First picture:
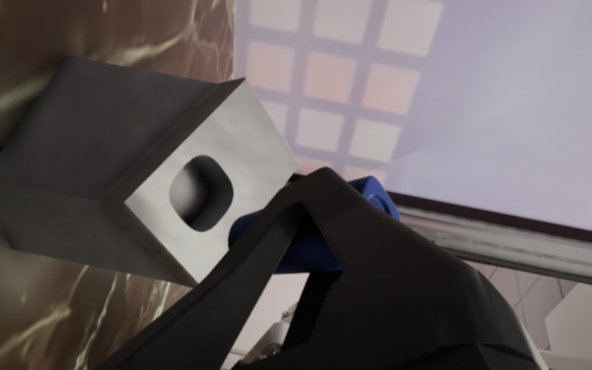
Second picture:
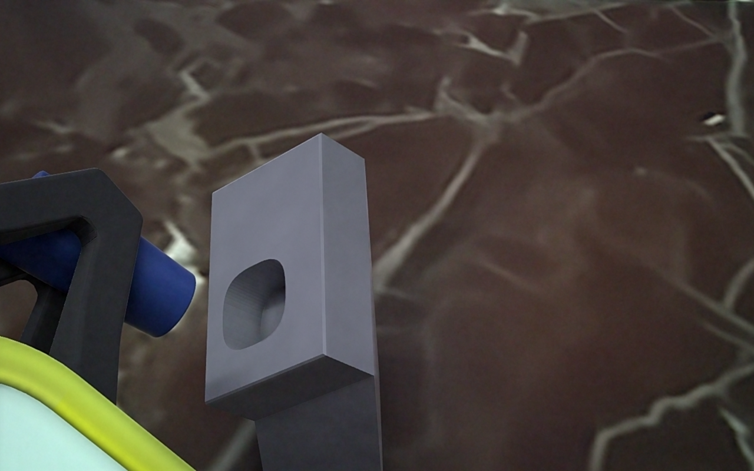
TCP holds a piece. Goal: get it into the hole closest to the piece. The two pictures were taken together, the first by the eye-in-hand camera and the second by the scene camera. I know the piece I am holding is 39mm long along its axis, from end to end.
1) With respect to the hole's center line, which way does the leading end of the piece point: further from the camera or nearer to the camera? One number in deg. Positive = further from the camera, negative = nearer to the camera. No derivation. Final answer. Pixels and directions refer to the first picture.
-4
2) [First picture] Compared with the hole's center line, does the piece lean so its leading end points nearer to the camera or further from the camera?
Nearer
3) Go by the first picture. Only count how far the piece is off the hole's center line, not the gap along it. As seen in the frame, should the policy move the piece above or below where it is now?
Above
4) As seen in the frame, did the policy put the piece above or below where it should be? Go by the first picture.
Below
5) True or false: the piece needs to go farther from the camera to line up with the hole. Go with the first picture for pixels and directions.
True
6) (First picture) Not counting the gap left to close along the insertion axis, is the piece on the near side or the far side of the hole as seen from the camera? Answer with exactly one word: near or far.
near
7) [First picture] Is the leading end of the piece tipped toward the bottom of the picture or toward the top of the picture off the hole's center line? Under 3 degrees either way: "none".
Down
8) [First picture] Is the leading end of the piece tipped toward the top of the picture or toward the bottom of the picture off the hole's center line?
Down
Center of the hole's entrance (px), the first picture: (203, 193)
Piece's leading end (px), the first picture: (249, 245)
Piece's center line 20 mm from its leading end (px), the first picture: (309, 233)
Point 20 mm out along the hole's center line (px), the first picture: (244, 194)
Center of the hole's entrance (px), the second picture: (253, 304)
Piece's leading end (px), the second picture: (173, 305)
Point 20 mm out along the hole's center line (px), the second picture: (189, 276)
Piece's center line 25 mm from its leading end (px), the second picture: (75, 246)
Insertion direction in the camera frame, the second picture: [0.65, 0.36, 0.67]
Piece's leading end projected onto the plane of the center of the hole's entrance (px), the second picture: (270, 345)
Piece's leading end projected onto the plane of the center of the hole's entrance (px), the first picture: (188, 236)
